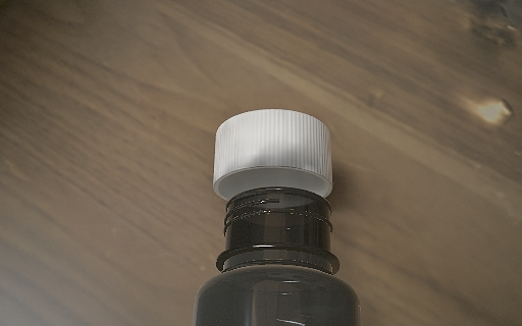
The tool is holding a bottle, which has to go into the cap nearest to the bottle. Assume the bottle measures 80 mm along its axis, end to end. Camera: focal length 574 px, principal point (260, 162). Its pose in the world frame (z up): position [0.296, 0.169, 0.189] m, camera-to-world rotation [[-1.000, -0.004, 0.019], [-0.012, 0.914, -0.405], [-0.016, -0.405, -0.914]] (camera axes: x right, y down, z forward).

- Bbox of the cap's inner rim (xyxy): [219, 167, 328, 207]
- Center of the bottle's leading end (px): (278, 207)
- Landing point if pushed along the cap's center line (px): (278, 191)
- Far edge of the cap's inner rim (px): (273, 207)
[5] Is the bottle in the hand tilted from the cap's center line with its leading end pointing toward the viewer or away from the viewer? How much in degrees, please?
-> Away, 4°
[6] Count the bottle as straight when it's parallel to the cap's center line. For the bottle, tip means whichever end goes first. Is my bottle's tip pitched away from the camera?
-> Yes.
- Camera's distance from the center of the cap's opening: 17.7 cm
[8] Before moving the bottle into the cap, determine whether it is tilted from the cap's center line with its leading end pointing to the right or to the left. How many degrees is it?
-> Right, 1°
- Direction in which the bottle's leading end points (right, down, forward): [0.03, -0.88, 0.47]
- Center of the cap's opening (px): (272, 189)
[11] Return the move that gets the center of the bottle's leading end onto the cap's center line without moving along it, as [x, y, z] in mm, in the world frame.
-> [1.8, 0.0, 1.6]
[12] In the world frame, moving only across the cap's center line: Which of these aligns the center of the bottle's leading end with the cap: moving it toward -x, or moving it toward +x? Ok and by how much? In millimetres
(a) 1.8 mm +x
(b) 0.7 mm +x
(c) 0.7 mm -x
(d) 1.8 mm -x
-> a
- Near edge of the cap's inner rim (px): (272, 167)
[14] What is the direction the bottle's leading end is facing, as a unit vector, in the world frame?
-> [-0.02, -1.00, -0.07]
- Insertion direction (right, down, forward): [0.01, -0.91, 0.41]
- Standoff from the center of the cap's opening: 5.5 mm
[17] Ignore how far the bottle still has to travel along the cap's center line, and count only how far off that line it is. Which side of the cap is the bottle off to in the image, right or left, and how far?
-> Right, 1.8 mm
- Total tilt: 4°
